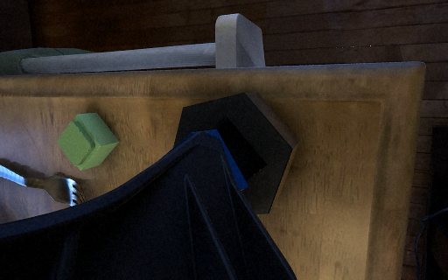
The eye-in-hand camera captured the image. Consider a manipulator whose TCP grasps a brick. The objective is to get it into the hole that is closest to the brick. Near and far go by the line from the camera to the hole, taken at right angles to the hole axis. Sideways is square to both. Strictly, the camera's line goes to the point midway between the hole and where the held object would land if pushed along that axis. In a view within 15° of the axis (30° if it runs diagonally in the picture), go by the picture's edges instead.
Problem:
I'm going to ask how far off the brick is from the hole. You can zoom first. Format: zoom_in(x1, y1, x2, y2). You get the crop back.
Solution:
zoom_in(150, 60, 320, 230)
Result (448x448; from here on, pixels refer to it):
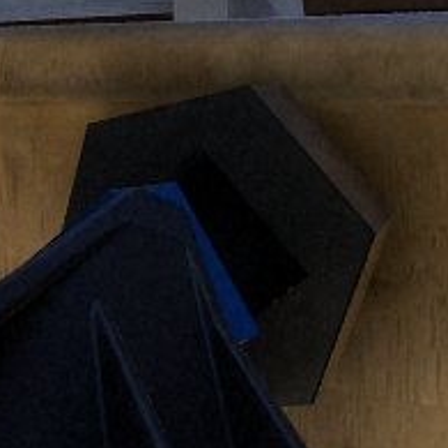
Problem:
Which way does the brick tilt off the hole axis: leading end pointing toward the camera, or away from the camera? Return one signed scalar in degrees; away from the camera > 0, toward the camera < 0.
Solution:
-8
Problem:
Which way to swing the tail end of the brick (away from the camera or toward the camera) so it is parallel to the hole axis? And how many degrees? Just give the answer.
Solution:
8° toward
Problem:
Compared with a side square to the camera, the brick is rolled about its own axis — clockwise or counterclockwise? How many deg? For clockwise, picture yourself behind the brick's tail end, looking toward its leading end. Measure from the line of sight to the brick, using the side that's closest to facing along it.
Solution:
13° counterclockwise
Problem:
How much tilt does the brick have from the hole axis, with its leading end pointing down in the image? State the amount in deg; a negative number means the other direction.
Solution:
8
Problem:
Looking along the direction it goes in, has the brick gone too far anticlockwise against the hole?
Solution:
No
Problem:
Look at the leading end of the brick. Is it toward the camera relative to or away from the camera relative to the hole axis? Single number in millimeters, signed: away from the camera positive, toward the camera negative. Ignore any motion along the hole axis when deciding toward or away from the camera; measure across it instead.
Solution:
-0.1
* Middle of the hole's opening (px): [195, 260]
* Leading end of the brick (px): [160, 294]
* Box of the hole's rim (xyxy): [94, 143, 309, 369]
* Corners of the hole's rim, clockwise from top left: [94, 246], [200, 143], [309, 275], [191, 369]
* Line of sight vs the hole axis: 26°
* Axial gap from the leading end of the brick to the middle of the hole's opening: 21.2 mm
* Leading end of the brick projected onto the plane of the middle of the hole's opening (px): [201, 269]
